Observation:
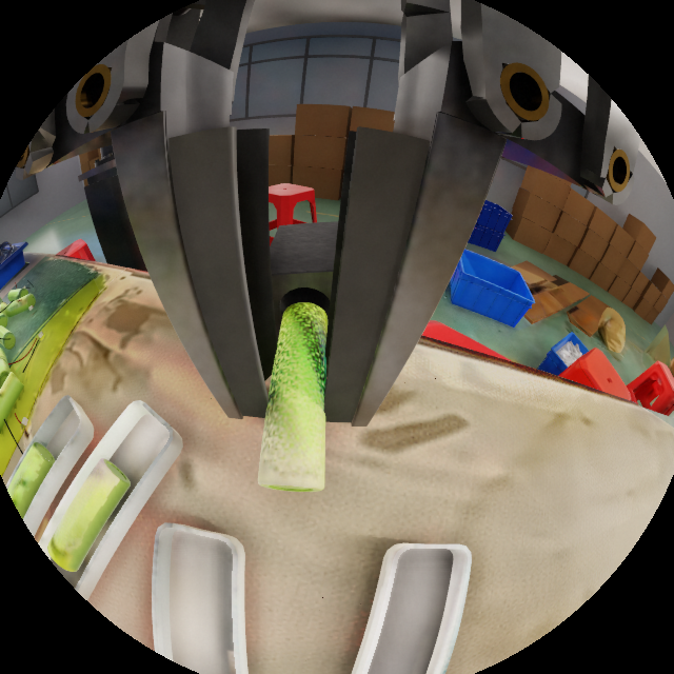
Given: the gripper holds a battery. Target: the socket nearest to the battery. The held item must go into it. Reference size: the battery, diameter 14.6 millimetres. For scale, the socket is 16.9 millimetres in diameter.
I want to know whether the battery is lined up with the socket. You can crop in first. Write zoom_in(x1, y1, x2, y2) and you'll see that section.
zoom_in(170, 220, 440, 490)
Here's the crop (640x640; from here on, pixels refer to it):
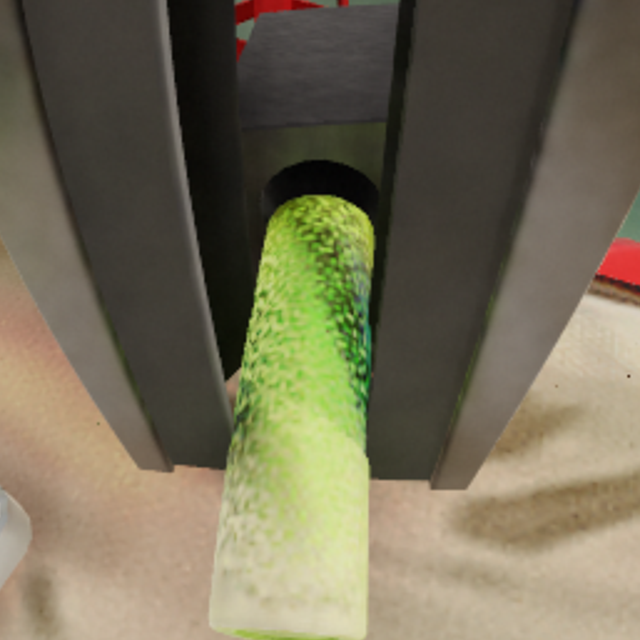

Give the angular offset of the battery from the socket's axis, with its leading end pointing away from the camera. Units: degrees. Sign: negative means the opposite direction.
-3

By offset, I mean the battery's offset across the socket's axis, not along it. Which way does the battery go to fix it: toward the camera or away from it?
Toward the camera, 2.7 mm.
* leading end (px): x=321, y=232
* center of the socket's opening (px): x=321, y=210
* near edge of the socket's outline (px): x=326, y=159
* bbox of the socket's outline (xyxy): [259, 159, 383, 255]
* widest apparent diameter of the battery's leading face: 107 px
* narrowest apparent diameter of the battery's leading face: 76 px
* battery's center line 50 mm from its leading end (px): x=287, y=616
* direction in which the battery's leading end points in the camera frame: [-0.01, -0.75, 0.66]
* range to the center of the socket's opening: 8.1 cm
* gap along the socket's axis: 1.4 mm
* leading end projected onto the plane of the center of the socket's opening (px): x=321, y=225
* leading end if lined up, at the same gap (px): x=320, y=217
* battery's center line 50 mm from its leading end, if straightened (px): x=294, y=613
